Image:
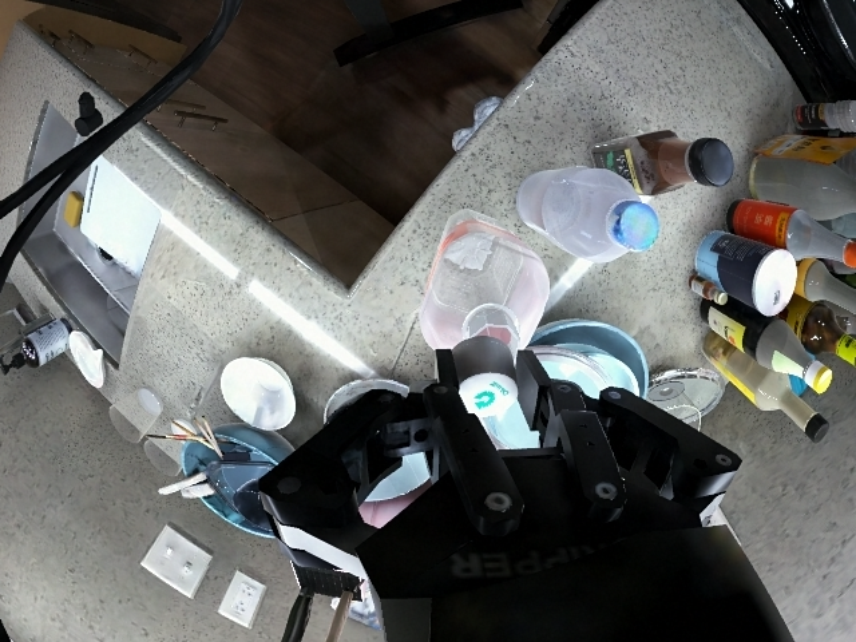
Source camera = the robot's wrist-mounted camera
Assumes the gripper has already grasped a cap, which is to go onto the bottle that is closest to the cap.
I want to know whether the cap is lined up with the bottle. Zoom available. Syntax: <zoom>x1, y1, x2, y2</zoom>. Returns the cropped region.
<zoom>400, 310, 560, 470</zoom>
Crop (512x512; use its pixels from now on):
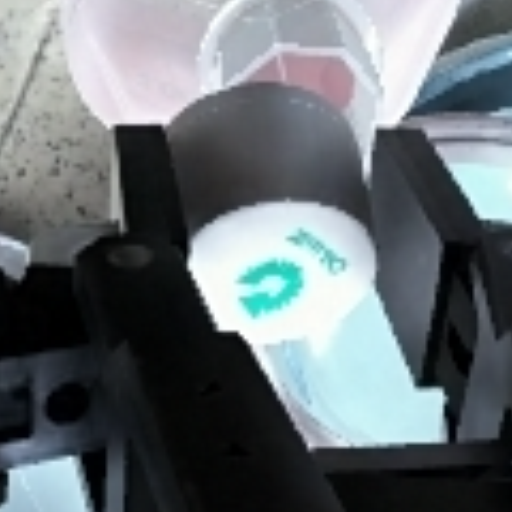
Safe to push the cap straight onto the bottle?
No. Tilt the cap's tail end 15° toward the viewer, pivoting on its leading end. Move the cap 8 mm to the right and 2 mm toward the viewer. Then push it straight on.
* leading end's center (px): x=253, y=165
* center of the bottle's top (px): x=300, y=123
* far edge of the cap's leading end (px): x=266, y=238
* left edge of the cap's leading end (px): x=148, y=184
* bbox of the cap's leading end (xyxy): [147, 80, 358, 240]
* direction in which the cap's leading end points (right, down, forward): [0.00, -0.59, 0.81]
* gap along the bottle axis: 7 mm
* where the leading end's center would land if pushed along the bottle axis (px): x=251, y=145
